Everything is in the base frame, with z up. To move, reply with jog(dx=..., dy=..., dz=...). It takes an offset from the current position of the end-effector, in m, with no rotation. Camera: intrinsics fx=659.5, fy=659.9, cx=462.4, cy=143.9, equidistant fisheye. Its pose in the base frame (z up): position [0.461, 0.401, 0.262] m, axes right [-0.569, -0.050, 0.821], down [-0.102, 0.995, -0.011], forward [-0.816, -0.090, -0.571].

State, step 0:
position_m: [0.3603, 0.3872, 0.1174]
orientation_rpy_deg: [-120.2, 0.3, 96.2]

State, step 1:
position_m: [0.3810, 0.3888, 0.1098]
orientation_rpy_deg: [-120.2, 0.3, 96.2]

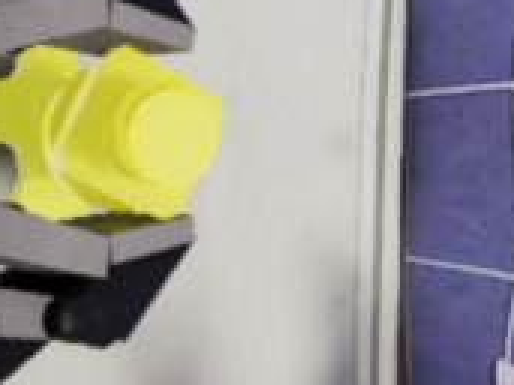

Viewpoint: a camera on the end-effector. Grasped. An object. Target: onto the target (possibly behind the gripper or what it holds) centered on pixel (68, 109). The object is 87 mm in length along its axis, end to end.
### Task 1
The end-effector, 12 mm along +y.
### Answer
jog(dx=0.0000, dy=0.0120, dz=0.0000)
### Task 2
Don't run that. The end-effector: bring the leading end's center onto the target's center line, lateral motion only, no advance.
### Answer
jog(dx=0.0015, dy=-0.0102, dz=0.0000)
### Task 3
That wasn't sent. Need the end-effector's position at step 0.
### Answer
[0.3603, 0.3872, 0.1174]
